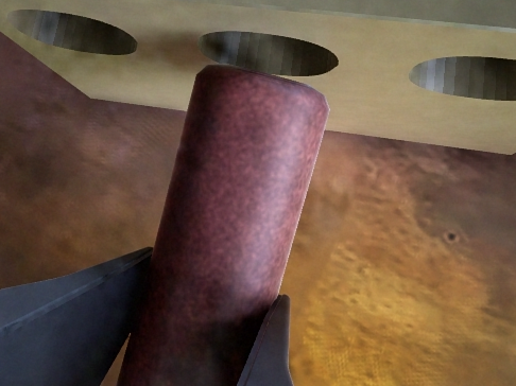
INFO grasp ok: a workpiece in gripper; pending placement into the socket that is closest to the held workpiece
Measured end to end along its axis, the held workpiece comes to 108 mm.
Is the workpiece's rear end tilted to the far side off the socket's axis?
yes

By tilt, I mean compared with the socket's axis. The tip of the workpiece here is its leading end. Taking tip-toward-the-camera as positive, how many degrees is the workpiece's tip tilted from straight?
14 degrees

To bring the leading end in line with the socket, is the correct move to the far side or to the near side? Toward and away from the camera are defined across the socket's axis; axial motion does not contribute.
far side

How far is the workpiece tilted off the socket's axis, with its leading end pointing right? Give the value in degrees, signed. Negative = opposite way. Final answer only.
6

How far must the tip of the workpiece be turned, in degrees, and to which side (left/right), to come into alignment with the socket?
6 degrees, left

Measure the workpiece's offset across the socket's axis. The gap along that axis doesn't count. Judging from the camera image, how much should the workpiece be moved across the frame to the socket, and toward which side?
0.8 mm toward the left

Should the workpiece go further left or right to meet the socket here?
left
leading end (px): (267, 74)
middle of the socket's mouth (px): (266, 55)
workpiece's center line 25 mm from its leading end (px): (240, 175)
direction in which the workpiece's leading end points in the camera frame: [0.25, -0.97, -0.01]
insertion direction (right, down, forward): [0.17, -0.95, 0.25]
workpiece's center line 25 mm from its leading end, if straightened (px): (251, 178)
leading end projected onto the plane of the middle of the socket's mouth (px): (270, 51)
